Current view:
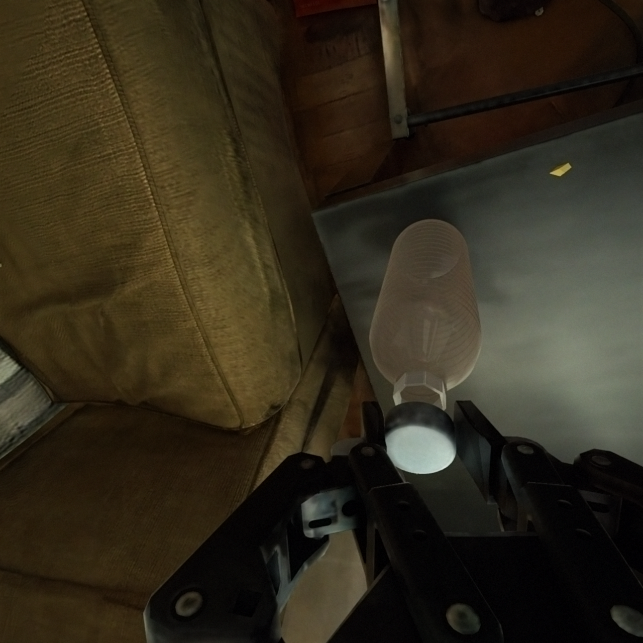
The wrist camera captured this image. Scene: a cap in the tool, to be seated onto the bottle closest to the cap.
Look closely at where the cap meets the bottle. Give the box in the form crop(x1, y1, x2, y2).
crop(360, 370, 470, 480)
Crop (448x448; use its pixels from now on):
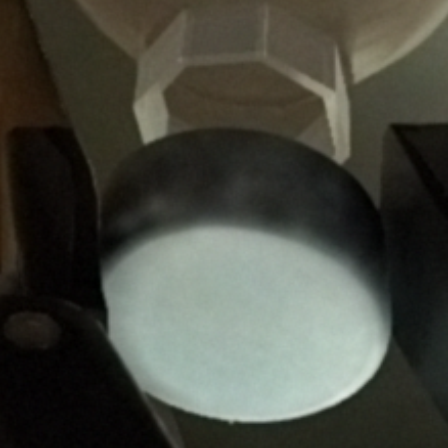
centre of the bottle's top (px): [240, 131]
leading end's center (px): [234, 231]
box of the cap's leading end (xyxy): [92, 123, 384, 330]
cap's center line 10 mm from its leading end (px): [232, 305]
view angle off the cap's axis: 46°
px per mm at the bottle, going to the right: 8.9
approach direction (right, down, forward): [0.24, -0.51, 0.82]
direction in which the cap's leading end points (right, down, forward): [0.23, -0.51, 0.83]
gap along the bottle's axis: 17.6 mm
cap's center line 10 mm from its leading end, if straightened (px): [231, 305]
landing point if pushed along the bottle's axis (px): [240, 119]

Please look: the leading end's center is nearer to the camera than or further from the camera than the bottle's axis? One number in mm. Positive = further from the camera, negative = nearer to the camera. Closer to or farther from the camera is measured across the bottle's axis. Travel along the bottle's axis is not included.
-1.9

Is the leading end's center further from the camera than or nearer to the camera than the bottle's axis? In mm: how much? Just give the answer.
nearer, 1.9 mm

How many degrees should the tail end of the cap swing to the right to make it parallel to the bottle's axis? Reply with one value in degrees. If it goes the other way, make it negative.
-1

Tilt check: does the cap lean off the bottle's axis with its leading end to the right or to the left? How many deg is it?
left, 1°

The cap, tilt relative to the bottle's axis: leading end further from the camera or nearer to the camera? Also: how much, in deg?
0°
